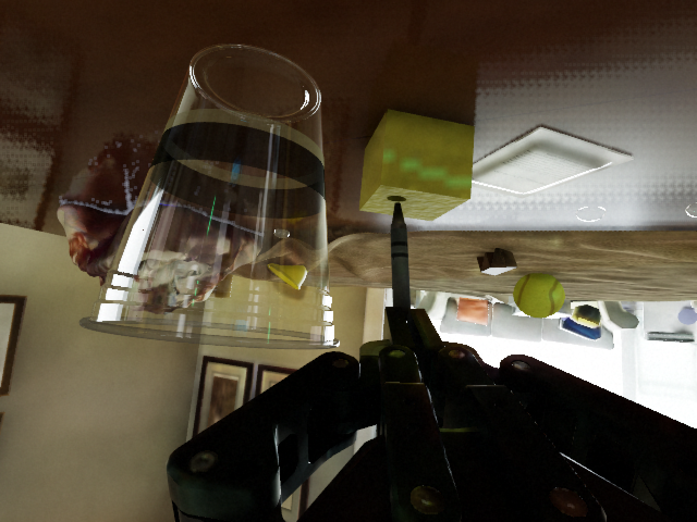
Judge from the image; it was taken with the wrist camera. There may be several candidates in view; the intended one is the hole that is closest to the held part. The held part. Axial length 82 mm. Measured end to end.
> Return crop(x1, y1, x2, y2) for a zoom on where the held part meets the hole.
crop(360, 170, 470, 280)
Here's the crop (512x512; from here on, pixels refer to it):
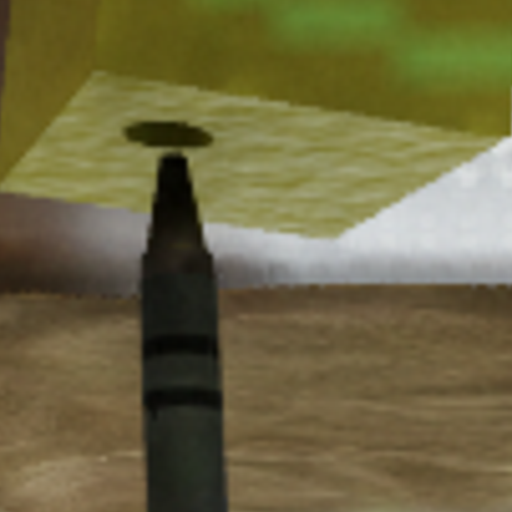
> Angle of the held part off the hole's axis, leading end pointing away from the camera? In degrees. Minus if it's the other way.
8
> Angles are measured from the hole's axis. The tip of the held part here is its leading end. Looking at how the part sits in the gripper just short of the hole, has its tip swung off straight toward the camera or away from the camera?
Its tip has swung 8° away from the camera.
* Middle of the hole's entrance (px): (168, 136)
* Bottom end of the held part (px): (172, 152)
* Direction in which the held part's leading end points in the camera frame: [0.00, -0.95, 0.30]
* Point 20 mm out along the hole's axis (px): (153, 318)
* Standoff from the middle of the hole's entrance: 2.4 mm
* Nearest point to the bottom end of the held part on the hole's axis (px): (166, 157)
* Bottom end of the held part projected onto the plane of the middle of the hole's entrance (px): (174, 131)
